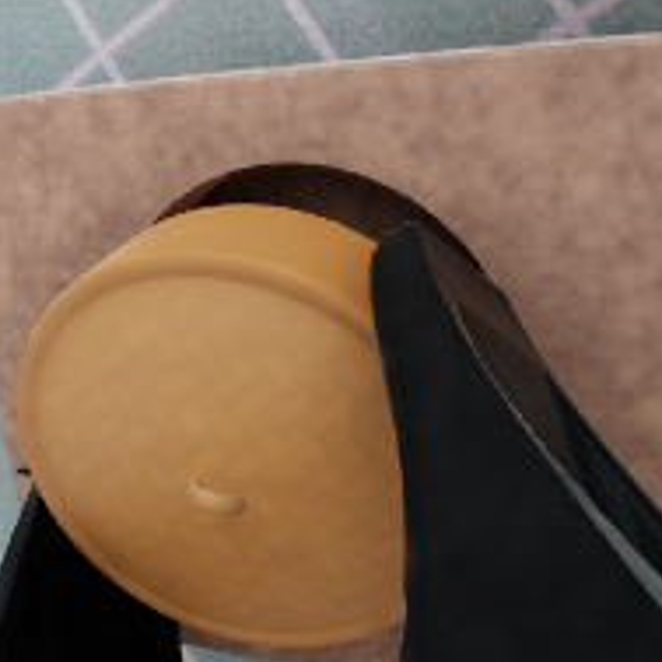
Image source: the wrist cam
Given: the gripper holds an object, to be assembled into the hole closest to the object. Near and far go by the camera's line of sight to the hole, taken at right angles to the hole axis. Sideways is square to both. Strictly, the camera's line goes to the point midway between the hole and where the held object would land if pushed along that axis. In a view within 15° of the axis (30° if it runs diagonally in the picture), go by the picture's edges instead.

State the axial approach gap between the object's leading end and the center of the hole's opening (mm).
6.3 mm

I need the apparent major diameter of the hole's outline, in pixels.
424 px

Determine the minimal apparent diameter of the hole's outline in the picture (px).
367 px

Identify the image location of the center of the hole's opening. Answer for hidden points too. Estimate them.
(301, 375)

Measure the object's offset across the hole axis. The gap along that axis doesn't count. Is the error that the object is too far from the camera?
Yes

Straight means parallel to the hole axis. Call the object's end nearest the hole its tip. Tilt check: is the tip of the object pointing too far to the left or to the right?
left

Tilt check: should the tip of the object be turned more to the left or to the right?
right

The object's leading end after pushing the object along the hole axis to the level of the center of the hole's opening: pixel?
(284, 392)

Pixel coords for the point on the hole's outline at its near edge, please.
(436, 217)

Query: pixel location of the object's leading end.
(268, 409)

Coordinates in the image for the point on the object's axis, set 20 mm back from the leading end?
(220, 490)
